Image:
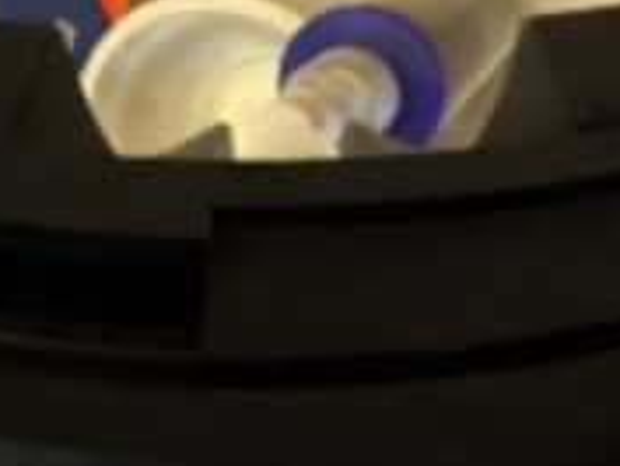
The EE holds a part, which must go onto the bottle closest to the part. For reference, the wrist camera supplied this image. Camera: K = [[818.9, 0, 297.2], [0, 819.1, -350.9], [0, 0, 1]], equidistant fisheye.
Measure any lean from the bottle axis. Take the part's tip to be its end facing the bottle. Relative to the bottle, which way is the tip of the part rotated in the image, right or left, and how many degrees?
Left, 24.4 degrees
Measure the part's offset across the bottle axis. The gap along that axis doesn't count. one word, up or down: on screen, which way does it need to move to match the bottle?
up
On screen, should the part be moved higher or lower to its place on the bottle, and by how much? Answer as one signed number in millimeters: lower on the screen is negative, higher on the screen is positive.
+2 mm
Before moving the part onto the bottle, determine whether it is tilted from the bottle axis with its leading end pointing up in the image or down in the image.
down
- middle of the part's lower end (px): (289, 172)
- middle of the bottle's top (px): (280, 136)
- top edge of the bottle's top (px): (280, 102)
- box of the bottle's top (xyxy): [247, 102, 315, 170]
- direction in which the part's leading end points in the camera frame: [-0.01, 0.43, 0.90]
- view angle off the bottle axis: 30.0°
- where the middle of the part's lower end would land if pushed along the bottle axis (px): (321, 150)
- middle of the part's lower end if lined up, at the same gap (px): (245, 157)
